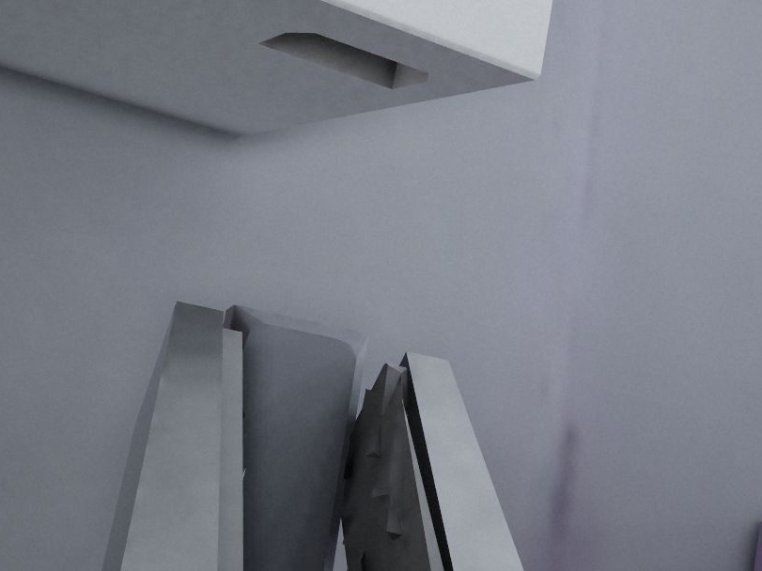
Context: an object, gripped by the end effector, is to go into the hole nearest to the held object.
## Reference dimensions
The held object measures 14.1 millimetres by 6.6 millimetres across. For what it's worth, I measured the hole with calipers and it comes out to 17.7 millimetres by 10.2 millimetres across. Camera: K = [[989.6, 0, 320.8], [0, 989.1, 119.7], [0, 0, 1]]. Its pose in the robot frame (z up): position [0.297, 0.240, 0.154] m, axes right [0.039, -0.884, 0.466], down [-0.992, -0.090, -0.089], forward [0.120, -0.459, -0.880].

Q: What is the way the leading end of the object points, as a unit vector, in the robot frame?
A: [0.97, -0.22, -0.14]
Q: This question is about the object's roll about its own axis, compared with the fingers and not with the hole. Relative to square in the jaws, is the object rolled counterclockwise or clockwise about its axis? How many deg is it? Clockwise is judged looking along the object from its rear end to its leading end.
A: counterclockwise, 1.1 degrees
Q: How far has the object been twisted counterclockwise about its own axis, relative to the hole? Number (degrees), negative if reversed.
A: 14.3
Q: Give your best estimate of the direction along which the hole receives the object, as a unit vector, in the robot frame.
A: [0.98, -0.18, 0.00]
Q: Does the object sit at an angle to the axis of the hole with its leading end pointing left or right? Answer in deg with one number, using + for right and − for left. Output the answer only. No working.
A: -1.4
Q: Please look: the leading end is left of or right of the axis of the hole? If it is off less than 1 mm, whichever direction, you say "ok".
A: ok
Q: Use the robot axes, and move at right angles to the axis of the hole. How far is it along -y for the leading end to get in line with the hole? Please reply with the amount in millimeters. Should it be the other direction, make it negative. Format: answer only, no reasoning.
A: 0.5
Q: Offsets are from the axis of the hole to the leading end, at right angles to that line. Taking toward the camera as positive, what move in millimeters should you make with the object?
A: -1.7 mm
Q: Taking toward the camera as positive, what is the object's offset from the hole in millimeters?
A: 1.7 mm
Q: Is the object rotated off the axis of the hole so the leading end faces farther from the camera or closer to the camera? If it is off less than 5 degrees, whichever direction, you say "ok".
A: farther
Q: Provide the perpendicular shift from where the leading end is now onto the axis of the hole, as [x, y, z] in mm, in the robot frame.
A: [-0.1, -0.5, -1.6]
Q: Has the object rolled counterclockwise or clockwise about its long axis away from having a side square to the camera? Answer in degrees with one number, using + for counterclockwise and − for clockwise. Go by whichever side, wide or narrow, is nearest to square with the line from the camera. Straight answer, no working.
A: -12.8
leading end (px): (299,320)
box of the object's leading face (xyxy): [228, 304, 367, 336]
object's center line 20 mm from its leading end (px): (261,531)
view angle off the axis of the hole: 74.7 degrees
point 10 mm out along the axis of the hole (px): (331,149)
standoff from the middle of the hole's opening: 28.2 mm
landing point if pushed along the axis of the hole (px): (352,57)
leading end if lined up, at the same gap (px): (296,320)
